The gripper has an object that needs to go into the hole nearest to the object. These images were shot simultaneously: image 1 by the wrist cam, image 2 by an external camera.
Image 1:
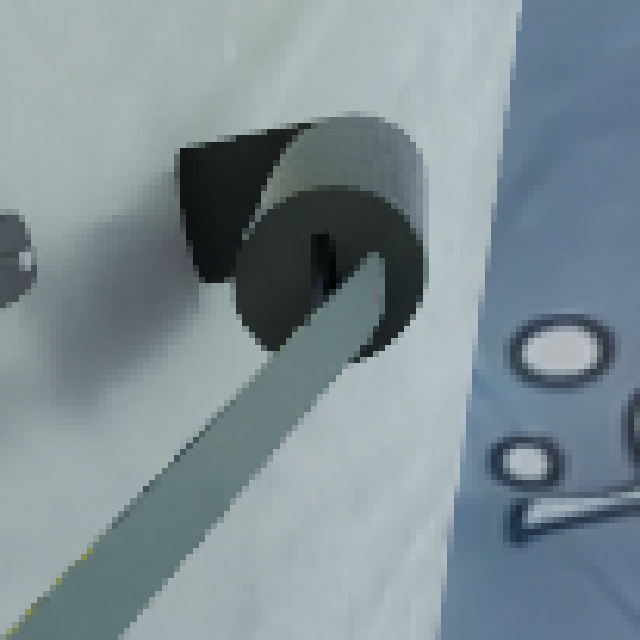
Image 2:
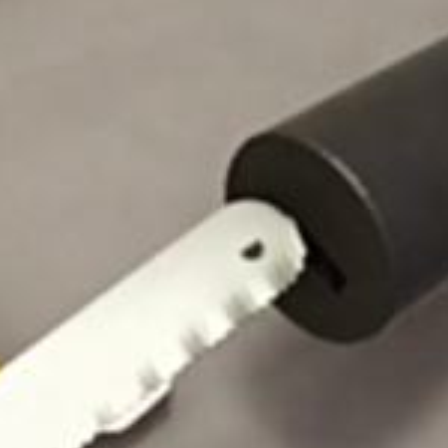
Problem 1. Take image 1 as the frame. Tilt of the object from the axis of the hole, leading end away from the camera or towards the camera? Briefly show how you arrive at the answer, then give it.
Leading end at (383, 282)
50 mm back along its center line: (259, 421)
If it were straight, that would be at (371, 411)
The difference has a component of 24.6 px away from the camera
At about 8.09 px/mm, that's 24.6 / 8.09 = 3.0 mm
Its rear end leans asin(3.0 / 50) = 3° that way, so its leading end points towards the camera
=> towards

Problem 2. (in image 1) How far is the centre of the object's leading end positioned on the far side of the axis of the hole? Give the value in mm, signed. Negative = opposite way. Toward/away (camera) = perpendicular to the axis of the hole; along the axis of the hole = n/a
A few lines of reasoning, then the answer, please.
Image 1: leading end at (383, 282), hole at (327, 281)
Image 2: leading end at (291, 220), hole at (304, 242)
Let g be the gap along the axis, d the offset away from image 1's camera, and s the offset to the right in image 1
s ≈ 7.9 mm
In image 1 it looks -0.8 mm out along the axis: 0.28 g + 0.96 d - 0.07 s = -0.8
In image 2 it looks -0.1 mm out along the axis: 0.81 g - 0.07 d - 0.58 s = -0.1
Solving: g = 5.4 mm, d = -1.8 mm
=> -1.8

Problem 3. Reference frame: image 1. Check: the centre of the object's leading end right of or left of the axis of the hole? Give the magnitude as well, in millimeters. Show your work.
Leading end at (383, 282), hole at (327, 281)
Gap along the axis ≈ 5.4 mm
Pushed straight in, it lands at (384, 272)
Its miss has a component of 55.2 px right
Scale that way ≈ 7.0 px/mm
Offset = 55.2 / 7.0 = 7.9 mm
=> right, 7.9 mm

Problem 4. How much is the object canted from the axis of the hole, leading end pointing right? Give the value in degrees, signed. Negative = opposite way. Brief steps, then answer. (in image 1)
Leading end at (383, 282)
50 mm back along its center line: (259, 421)
If it were straight, that would be at (371, 411)
The difference has a component of 109.4 px left
At about 9.0 px/mm, that's 109.4 / 9.0 = 12.2 mm
Its rear end leans asin(12.2 / 50) = 14° that way, so its leading end points right
=> +14
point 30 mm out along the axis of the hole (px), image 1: (313, 347)
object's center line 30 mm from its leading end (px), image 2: (78, 381)
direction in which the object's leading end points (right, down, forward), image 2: [0.75, -0.58, 0.33]
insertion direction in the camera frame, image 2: [0.70, -0.46, 0.55]
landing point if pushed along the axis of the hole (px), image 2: (324, 201)

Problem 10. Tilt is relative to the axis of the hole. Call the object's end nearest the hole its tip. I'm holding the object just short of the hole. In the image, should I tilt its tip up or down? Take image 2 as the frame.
Down

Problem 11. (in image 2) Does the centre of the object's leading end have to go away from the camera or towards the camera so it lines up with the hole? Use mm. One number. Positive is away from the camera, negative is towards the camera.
+7.6
